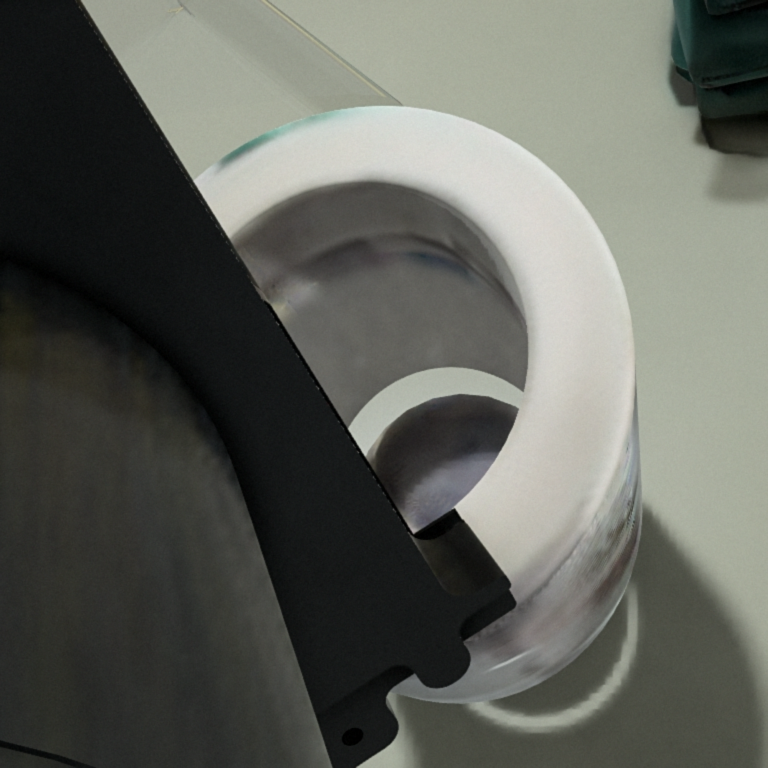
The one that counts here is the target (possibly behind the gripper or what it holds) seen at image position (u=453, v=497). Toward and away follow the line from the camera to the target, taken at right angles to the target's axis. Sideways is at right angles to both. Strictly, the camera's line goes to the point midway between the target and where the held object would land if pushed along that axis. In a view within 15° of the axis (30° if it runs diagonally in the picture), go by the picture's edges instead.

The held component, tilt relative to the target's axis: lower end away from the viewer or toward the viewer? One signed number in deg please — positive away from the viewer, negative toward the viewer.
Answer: 0.7
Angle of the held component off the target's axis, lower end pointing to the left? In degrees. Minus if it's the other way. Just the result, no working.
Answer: -0.9
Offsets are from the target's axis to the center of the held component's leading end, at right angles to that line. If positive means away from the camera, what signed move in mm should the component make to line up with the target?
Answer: -2.1 mm
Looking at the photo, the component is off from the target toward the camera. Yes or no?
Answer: No
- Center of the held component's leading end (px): [447, 489]
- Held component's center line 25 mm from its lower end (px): [430, 463]
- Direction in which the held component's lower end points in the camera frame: [0.25, 0.38, 0.89]
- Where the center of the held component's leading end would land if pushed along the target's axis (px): [449, 492]
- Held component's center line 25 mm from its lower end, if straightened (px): [431, 462]
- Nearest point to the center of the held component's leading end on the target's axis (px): [451, 494]
